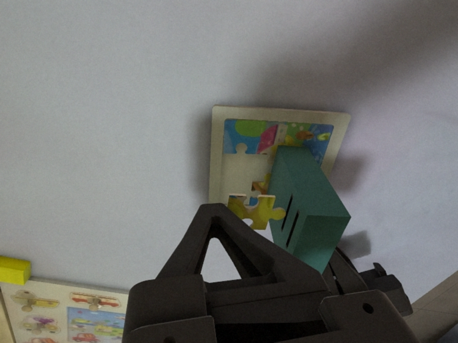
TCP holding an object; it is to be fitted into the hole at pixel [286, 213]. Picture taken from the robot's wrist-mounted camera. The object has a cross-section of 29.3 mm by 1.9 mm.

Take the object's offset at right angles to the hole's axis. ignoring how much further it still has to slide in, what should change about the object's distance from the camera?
make it farther
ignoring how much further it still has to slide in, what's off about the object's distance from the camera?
it's too close
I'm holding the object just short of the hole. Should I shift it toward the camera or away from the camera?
I should shift it away from the camera.
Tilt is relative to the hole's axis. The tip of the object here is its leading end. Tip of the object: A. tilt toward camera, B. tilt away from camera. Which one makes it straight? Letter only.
A
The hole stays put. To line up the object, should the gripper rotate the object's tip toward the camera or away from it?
Rotate the tip 4° toward the camera.
